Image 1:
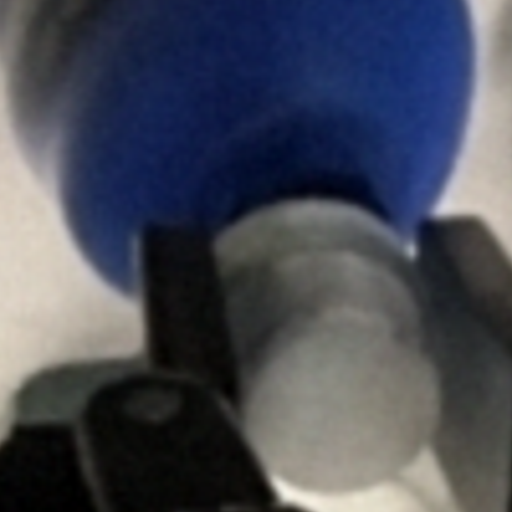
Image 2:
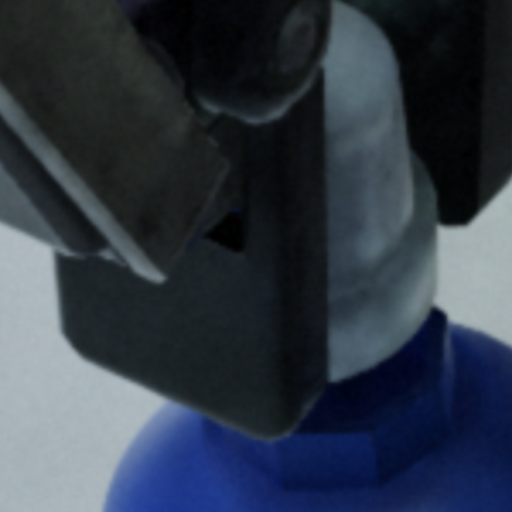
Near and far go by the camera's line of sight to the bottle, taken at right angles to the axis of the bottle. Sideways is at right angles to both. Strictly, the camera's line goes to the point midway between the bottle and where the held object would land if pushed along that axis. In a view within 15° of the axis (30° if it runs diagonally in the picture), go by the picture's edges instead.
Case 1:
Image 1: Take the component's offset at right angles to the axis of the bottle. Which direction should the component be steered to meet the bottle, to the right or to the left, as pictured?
It should be steered to the right.
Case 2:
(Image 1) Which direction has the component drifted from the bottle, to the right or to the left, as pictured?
It has drifted to the left.
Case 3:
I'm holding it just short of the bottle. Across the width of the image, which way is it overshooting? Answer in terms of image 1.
To the left.
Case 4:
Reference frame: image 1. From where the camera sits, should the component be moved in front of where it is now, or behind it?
in front
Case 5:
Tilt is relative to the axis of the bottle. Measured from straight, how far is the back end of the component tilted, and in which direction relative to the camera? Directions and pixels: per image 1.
6°, toward the camera
